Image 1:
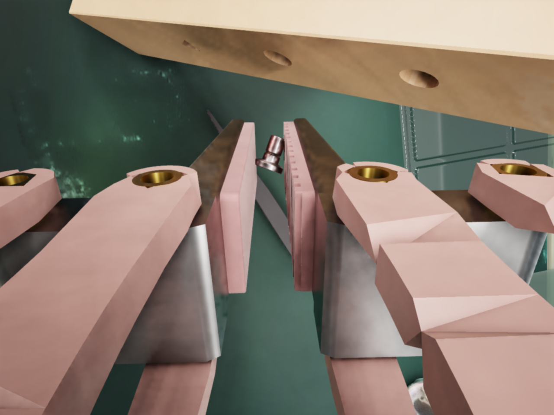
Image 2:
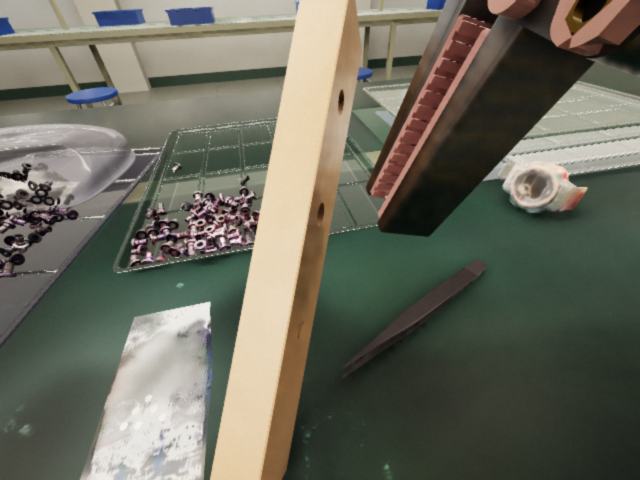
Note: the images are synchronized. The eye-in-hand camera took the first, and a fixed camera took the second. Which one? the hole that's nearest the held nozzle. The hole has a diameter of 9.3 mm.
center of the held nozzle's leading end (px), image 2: (384, 201)
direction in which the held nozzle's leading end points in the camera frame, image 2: [-0.96, -0.17, 0.21]
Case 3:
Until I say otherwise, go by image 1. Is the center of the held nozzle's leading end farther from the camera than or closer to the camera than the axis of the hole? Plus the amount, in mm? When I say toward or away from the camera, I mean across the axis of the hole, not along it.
closer, 3.2 mm
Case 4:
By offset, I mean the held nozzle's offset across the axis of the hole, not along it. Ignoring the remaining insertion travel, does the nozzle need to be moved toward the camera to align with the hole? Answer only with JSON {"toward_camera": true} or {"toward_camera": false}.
{"toward_camera": false}
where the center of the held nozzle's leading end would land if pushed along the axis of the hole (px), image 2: (326, 193)
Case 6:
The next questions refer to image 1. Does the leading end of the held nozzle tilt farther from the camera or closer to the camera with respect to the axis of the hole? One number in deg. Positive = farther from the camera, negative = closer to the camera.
-2
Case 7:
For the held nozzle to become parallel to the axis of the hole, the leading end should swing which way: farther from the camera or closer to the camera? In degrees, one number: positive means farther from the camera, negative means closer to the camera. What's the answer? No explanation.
2
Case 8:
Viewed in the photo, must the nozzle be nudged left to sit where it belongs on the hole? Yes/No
Yes
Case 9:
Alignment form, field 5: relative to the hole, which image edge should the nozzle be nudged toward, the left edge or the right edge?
Left edge
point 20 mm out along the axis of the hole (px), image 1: (254, 119)
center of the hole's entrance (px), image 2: (320, 214)
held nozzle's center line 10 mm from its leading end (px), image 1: (267, 168)
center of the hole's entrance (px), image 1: (277, 58)
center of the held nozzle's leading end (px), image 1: (278, 137)
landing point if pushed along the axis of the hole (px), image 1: (306, 67)
